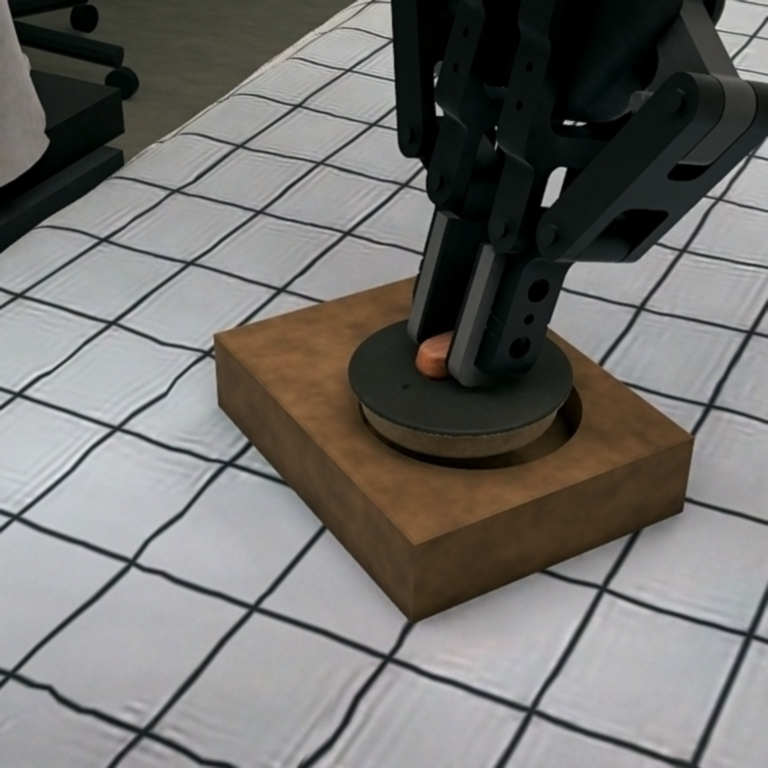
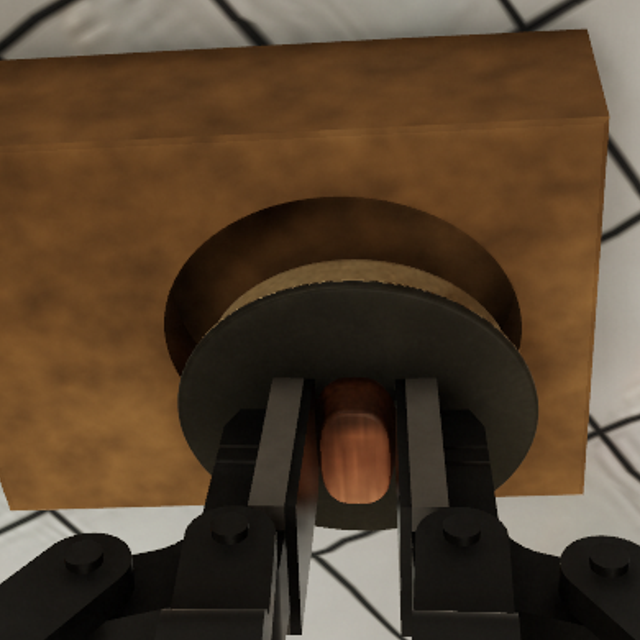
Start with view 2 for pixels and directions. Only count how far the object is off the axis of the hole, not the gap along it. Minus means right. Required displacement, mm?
2.9 mm

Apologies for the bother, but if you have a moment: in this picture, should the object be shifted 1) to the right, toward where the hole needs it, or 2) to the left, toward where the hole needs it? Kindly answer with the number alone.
2

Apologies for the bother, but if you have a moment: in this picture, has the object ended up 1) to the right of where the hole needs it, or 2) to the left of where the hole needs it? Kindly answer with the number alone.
1

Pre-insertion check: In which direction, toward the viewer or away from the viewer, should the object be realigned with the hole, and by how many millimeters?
Toward the viewer, 5.2 mm

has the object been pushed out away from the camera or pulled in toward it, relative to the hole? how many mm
pushed out away from the camera, 5.2 mm

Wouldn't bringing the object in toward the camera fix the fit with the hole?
Yes
